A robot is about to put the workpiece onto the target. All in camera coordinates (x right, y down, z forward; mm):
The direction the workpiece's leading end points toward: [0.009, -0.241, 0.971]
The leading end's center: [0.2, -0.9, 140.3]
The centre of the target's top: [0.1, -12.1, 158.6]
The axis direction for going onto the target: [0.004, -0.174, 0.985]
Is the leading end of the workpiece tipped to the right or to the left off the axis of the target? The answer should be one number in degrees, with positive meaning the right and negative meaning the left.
0
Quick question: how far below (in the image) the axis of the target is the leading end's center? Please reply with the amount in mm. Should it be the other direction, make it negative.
+7.8
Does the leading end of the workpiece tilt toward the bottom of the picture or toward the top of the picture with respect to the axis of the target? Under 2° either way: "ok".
Up
